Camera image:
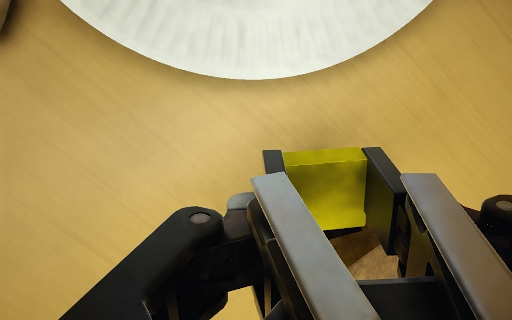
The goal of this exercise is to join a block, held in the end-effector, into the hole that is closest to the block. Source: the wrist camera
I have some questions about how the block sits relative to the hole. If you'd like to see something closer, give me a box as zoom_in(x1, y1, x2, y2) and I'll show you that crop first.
zoom_in(230, 120, 430, 320)
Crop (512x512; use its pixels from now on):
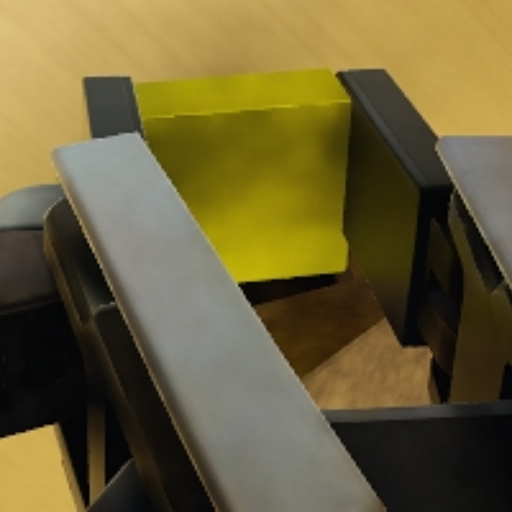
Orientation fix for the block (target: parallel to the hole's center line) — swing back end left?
Yes
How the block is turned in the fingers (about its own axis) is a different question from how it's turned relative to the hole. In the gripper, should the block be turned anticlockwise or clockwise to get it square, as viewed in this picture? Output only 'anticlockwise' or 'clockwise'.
clockwise
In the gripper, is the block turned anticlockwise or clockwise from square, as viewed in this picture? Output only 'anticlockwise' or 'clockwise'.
anticlockwise
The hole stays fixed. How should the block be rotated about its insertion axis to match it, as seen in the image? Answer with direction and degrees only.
clockwise 3 degrees
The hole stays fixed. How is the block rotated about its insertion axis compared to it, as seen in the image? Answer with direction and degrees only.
counterclockwise 3 degrees
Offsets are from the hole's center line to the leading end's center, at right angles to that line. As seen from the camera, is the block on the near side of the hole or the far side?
near
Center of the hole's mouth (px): (237, 284)
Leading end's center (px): (227, 262)
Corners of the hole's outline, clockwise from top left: (126, 288), (328, 235), (356, 279), (139, 336)
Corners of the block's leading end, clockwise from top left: (111, 251), (318, 230), (348, 273), (127, 296)
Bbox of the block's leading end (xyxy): [111, 230, 348, 296]
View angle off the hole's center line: 58 degrees
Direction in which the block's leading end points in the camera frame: [0.02, 0.91, 0.40]
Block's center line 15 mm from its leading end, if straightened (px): (208, 171)
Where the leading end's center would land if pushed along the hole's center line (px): (238, 313)
